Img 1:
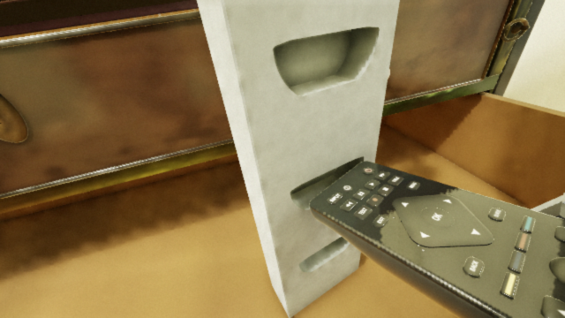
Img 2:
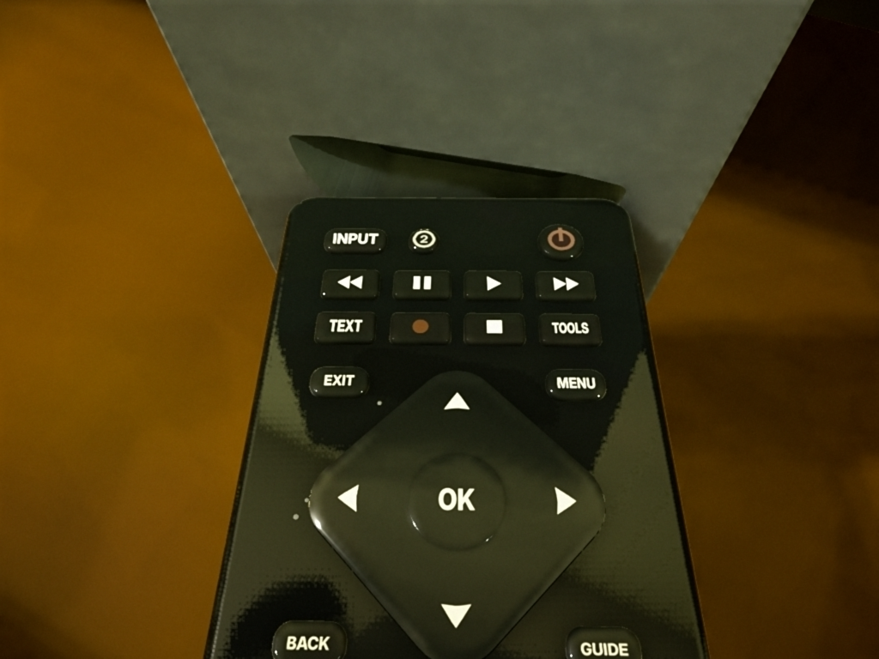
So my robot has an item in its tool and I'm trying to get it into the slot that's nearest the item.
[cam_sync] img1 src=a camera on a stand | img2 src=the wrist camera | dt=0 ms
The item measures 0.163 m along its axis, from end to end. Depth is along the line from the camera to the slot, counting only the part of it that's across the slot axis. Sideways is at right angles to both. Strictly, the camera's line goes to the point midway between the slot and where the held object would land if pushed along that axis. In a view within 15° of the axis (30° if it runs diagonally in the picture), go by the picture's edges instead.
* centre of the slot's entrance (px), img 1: [329, 185]
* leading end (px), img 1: [338, 191]
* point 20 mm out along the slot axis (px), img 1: [353, 204]
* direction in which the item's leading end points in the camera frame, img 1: [-0.64, -0.27, 0.72]
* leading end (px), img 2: [457, 234]
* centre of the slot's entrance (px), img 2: [452, 199]
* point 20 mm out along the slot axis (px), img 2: [427, 295]
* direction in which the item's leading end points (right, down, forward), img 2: [0.02, -0.84, 0.54]
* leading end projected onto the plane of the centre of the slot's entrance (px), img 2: [463, 209]
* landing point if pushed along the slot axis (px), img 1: [332, 186]
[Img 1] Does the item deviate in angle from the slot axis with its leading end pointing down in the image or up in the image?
down
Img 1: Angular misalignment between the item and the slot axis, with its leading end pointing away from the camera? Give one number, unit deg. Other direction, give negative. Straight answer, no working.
-2
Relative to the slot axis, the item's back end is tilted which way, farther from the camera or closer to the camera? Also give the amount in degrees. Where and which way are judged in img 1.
farther, 2°
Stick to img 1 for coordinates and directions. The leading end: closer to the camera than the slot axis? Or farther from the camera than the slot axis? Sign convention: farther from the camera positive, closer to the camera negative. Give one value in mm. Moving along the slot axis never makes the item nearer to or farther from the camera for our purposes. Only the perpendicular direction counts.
3.1
